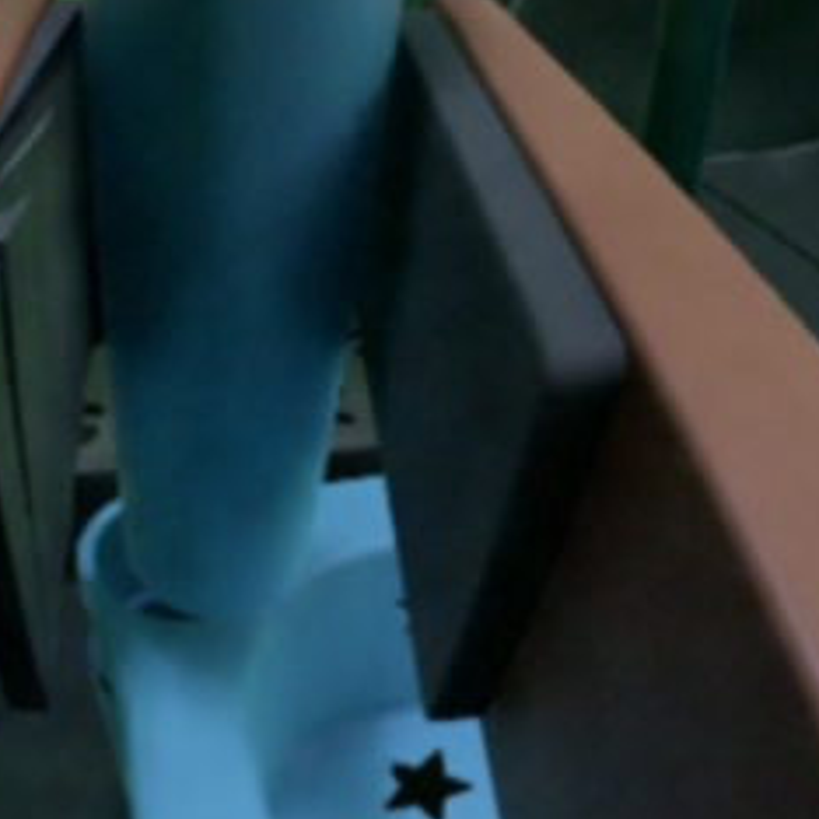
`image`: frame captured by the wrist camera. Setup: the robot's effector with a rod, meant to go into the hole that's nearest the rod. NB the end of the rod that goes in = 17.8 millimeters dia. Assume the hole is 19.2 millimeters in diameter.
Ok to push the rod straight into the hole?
Not yet. Swing the rod's rear end 8 degrees away from the camera, pivoting on its lower end. Move the rod 3.7 mm left and 8.8 mm away from the camera. Then slide it straight in.

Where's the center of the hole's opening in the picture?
(180, 552)

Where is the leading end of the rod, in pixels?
(216, 547)

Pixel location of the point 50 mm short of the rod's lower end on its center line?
(236, 99)

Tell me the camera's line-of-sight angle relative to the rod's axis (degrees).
34 degrees

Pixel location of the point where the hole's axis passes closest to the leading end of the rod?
(179, 486)

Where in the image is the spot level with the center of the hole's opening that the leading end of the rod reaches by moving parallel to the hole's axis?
(214, 612)

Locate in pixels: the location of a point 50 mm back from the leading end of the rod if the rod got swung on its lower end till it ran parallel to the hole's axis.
(226, 57)
